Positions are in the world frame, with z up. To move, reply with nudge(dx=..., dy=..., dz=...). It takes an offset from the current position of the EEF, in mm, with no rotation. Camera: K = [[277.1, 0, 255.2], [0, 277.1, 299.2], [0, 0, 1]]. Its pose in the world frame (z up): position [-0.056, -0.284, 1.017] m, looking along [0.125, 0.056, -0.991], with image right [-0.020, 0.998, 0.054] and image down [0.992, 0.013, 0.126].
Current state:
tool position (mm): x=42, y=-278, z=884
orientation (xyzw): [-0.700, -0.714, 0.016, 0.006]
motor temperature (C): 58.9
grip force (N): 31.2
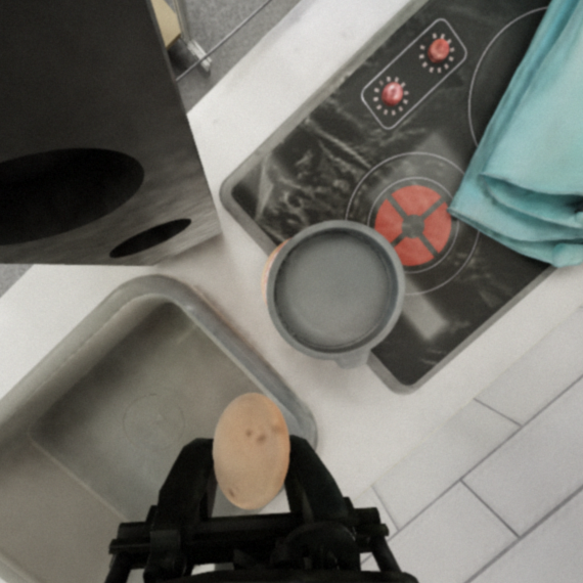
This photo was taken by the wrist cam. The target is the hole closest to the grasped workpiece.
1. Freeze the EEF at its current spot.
nudge(dx=0, dy=0, dz=0)
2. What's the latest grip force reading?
31.2 N
